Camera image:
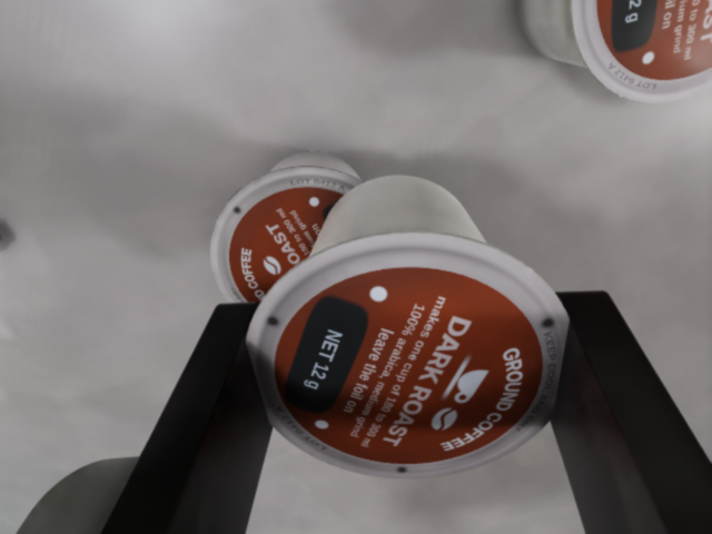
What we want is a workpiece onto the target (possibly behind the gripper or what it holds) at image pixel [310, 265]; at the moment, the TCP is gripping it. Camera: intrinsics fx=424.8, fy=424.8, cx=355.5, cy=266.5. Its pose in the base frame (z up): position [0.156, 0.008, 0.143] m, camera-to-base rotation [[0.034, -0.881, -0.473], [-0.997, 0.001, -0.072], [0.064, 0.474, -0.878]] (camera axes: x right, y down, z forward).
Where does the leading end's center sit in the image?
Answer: (396, 246)
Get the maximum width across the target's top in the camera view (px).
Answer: 171
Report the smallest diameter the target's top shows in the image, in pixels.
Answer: 150
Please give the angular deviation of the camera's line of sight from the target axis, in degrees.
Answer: 28
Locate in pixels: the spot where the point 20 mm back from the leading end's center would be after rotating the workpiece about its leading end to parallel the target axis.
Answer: (410, 288)
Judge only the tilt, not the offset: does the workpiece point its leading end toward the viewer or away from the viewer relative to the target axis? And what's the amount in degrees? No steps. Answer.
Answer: 1 degree toward
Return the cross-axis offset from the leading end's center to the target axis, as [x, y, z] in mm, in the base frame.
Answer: [-6.8, 21.3, 0.0]
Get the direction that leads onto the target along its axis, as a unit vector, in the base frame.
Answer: [0.00, 0.00, -1.00]
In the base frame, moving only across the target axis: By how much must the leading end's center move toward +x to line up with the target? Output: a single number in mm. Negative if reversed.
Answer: -7
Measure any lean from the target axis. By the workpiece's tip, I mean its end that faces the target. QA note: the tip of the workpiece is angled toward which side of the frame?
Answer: Right
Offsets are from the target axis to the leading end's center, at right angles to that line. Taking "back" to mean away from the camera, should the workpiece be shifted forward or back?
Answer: back
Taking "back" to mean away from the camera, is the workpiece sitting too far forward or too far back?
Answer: too far forward
